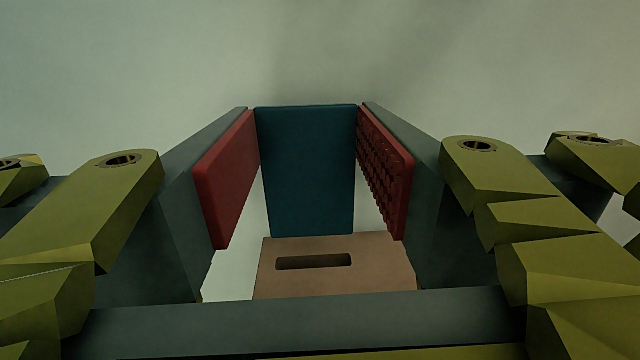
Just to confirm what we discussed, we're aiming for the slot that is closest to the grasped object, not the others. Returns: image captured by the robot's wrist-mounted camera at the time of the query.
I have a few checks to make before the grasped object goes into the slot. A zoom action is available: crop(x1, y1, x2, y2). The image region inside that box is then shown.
crop(190, 40, 500, 350)
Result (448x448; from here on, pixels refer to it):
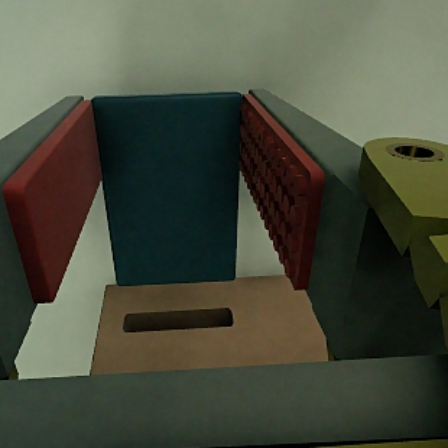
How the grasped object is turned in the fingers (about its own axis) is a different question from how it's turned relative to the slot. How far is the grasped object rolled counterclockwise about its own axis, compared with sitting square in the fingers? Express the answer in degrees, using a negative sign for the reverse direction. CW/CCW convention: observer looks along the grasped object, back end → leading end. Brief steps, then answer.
Across its leading end, its midline runs from (117, 283) to (235, 277)
Square in the fingers, that would run from (117, 283) to (235, 277)
So it's rolled about 0°
So: 0
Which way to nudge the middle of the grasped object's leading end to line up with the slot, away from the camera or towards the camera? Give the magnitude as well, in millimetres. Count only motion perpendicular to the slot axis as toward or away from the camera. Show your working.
Leading end at (176, 280), slot at (178, 319)
Gap along the axis ≈ 31.8 mm
Pushed straight in, it lands at (179, 341)
Its miss has a component of 21.2 px towards the camera
Scale that way ≈ 2.07 px/mm
Offset = 21.2 / 2.07 = 10.2 mm
So: Away, 10.2 mm
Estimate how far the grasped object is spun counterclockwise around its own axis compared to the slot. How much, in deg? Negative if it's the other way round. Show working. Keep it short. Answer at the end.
Across its leading end, its midline runs from (117, 283) to (235, 277)
Matched to the slot, that would run from (117, 283) to (235, 277)
So it's rolled about 0°
So: 0
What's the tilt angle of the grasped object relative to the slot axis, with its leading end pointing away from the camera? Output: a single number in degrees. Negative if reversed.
-5
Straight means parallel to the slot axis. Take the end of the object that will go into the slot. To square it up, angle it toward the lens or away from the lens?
Away from the lens
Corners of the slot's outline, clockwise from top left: (124, 313), (230, 307), (234, 326), (122, 332)
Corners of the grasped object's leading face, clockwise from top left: (118, 278), (233, 273), (236, 282), (116, 288)
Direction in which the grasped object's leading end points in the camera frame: [0.03, 0.89, 0.45]
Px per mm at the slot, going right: 2.5
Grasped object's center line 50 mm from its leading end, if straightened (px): (168, 144)
